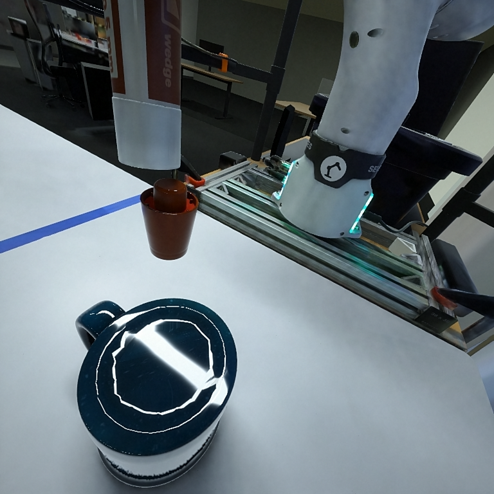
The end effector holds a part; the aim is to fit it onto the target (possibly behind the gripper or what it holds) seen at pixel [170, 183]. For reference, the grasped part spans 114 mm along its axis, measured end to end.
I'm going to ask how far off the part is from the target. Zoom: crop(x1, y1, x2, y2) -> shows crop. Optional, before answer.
crop(30, 0, 280, 250)
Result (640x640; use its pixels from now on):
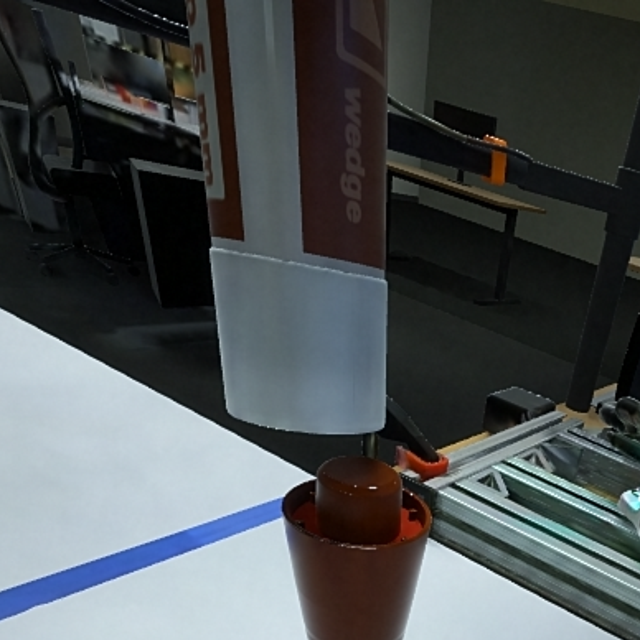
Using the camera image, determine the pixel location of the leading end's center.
(309, 418)
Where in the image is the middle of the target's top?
(360, 470)
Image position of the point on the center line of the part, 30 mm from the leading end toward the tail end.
(296, 108)
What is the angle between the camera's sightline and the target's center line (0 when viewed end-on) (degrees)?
64°
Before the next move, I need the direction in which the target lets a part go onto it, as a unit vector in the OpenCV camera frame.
[-0.23, 0.76, 0.61]
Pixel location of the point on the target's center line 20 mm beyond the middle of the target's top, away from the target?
(364, 295)
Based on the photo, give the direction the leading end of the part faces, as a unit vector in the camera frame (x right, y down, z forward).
[-0.16, 0.87, 0.47]
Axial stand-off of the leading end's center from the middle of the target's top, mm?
4.0 mm
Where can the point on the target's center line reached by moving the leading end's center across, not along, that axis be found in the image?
(361, 440)
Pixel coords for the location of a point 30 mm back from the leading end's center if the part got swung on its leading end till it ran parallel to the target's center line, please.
(299, 102)
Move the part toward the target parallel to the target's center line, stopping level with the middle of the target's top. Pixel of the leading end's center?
(310, 448)
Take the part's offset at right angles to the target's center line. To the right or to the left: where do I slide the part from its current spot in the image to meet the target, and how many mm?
To the right, 6.0 mm
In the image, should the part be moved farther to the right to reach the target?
Yes
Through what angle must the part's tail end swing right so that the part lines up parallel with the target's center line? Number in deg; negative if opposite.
1
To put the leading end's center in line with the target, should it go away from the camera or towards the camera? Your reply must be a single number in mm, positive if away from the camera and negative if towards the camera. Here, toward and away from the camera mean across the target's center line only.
-5.1
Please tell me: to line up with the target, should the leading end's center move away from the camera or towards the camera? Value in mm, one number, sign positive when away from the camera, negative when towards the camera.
-5.1
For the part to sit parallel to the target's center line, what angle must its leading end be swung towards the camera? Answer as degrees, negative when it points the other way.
-11
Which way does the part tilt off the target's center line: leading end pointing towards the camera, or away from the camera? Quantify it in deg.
towards, 11°
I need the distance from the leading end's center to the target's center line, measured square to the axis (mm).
7.8 mm
